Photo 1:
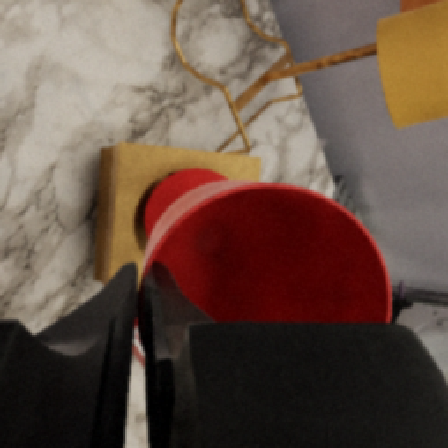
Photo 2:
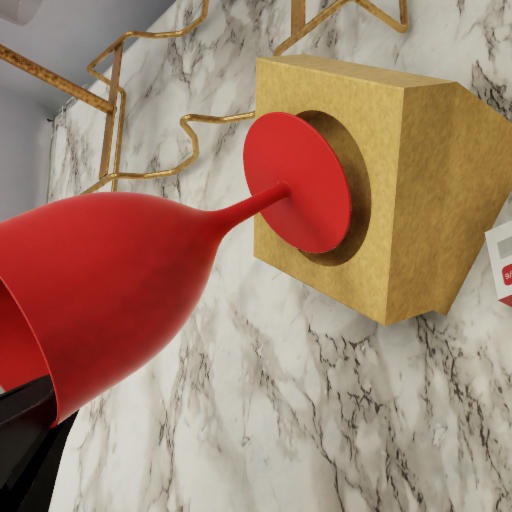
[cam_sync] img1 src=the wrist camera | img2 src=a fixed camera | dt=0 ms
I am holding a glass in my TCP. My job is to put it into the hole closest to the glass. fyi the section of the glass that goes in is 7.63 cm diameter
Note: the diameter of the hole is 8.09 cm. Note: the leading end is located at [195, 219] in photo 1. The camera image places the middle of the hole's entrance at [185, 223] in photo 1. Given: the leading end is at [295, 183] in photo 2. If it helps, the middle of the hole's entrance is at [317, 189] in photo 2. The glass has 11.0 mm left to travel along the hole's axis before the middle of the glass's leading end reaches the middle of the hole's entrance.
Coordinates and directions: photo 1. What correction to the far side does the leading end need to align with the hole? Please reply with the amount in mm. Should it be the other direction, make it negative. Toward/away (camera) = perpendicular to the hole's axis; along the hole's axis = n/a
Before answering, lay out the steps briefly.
Photo 1: leading end at [195, 219], hole at [185, 223]
Photo 2: leading end at [295, 183], hole at [317, 189]
Let g be the gap along the axis, d the offset away from photo 1's camera, and s the offset downward in photo 1
s ≈ -4.8 mm
In photo 1 it looks 6.4 mm out along the axis: 0.32 g + 0.95 d + 0.02 s = 6.4
In photo 2 it looks 10.2 mm out along the axis: 0.79 g - 0.32 d - 0.53 s = 10.2
Solving: g = 11.0 mm, d = 3.1 mm
=> -3.1
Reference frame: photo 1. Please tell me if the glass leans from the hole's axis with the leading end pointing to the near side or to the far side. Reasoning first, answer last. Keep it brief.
Leading end at [195, 219]
50 mm back along its center line: [206, 234]
If it were straight, that would be at [222, 225]
The difference has a component of 12.7 px to the near side
At about 1.51 px/mm, that's 12.7 / 1.51 = 8.4 mm
Its rear end leans asin(8.4 / 50) = 10° that way, so its leading end points to the far side
=> Far side
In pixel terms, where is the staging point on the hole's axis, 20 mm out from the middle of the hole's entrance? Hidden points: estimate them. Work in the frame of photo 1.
[194, 225]
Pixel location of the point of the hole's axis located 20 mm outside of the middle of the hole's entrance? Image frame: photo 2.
[286, 195]
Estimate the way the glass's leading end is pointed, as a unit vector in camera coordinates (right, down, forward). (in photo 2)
[0.73, -0.41, 0.55]
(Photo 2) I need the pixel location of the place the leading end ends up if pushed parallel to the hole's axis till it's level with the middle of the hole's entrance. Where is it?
[312, 180]
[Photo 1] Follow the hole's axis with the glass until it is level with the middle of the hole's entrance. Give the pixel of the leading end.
[190, 218]
